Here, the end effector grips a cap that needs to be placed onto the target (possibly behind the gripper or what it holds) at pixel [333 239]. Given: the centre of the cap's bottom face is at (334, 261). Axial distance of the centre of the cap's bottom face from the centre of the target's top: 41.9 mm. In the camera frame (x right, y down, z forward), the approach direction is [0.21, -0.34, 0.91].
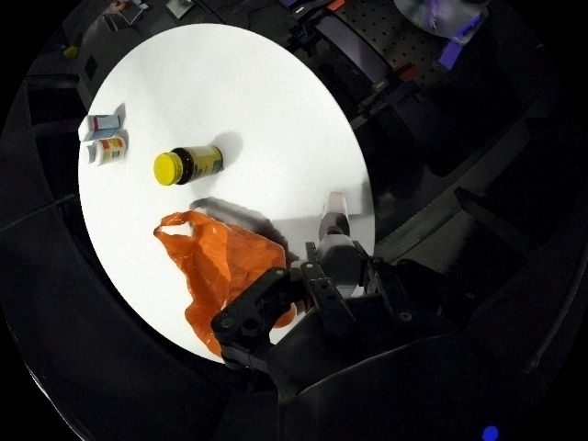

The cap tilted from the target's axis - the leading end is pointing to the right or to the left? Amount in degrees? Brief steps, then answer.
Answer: Leading end at (334, 261)
20 mm back along its center line: (339, 275)
If it were straight, that would be at (332, 276)
The difference has a component of 6.6 px to the right
At about 1.46 px/mm, that's 6.6 / 1.46 = 4.5 mm
Its rear end leans asin(4.5 / 20) = 13° that way, so its leading end points to the left
=> Left, 13 degrees
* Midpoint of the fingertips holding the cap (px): (331, 252)
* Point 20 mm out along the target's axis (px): (332, 248)
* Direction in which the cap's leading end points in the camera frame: [-0.01, -0.29, 0.96]
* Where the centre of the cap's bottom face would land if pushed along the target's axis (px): (336, 238)
